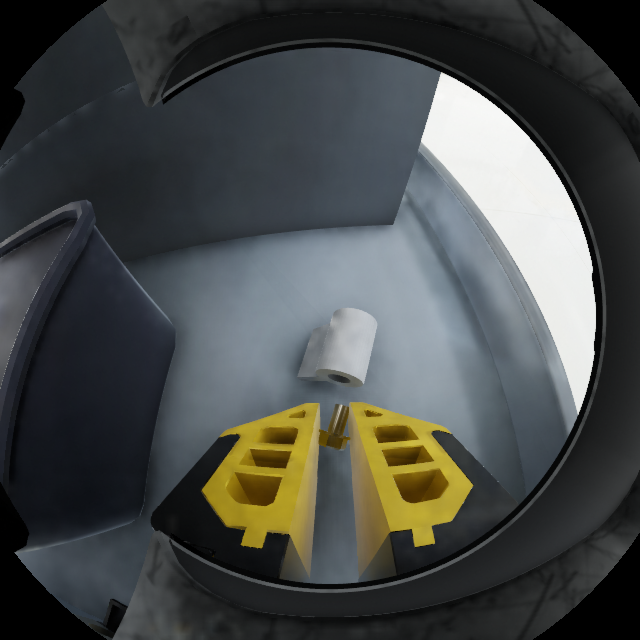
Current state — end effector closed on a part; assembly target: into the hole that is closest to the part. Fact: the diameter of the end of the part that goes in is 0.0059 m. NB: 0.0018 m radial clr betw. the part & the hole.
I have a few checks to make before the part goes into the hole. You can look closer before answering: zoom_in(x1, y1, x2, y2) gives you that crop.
zoom_in(300, 370, 420, 490)
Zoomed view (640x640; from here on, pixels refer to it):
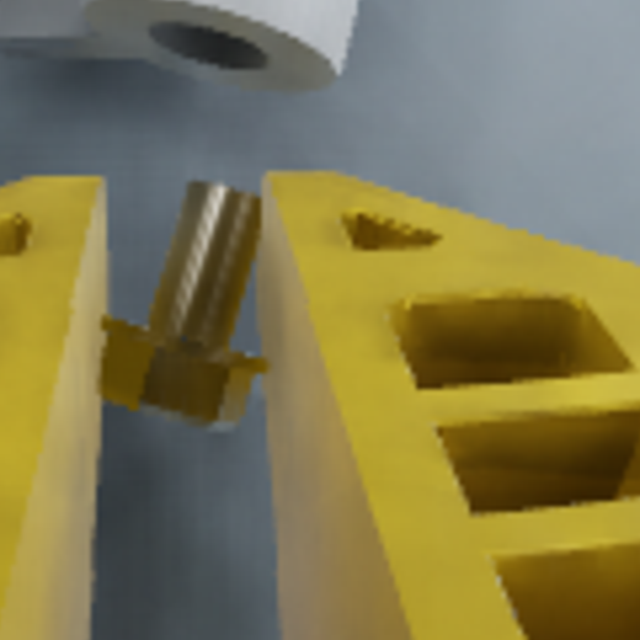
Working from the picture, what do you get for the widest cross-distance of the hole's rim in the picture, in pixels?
126
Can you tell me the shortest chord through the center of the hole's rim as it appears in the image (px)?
35
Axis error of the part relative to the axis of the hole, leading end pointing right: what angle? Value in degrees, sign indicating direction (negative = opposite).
0
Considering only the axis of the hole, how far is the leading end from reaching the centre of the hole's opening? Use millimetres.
11 mm
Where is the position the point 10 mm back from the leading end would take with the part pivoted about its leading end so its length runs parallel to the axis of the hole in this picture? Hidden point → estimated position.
(191, 324)
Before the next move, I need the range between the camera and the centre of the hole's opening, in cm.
10.7 cm
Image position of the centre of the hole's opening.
(208, 46)
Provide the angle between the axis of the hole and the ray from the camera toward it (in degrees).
74
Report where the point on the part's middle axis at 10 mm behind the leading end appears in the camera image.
(190, 325)
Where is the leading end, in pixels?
(229, 191)
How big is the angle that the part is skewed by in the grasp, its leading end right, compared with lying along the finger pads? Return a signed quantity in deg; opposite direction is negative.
16
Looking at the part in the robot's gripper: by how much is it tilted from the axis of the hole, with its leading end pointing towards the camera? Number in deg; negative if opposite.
5
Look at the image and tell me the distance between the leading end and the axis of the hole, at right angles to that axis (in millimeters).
5
